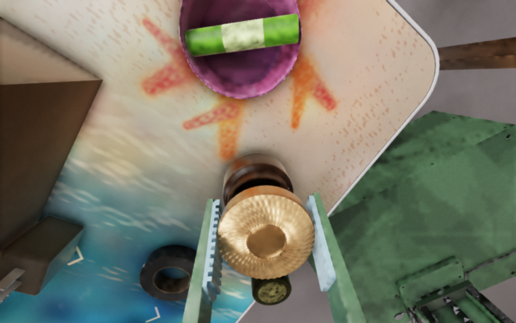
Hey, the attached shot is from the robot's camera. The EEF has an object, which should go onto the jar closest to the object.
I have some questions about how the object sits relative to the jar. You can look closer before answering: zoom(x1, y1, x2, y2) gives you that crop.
zoom(200, 130, 350, 280)
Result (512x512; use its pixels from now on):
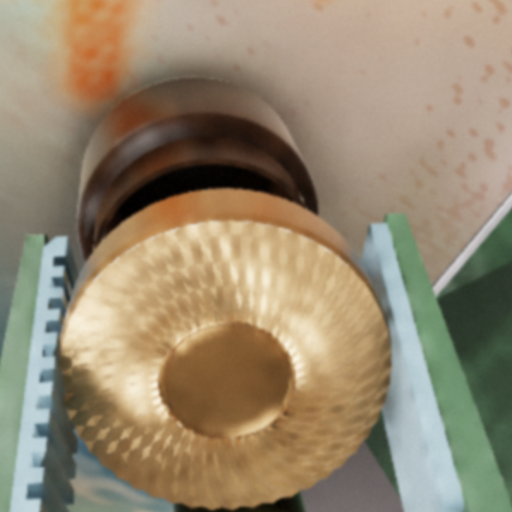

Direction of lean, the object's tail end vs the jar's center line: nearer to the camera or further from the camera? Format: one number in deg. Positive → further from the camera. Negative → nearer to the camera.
-7

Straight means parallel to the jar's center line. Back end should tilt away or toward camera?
away

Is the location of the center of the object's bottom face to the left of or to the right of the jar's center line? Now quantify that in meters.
right, 0.0003 m

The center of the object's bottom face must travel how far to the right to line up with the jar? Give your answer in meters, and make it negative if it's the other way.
-0.0003

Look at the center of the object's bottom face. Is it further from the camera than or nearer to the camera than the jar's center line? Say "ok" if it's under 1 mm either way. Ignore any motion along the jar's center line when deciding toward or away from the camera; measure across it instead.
ok
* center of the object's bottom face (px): (222, 331)
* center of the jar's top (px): (206, 260)
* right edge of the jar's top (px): (317, 237)
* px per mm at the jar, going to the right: 4.9
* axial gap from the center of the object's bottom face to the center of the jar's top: 0.0222 m
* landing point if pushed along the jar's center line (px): (207, 259)
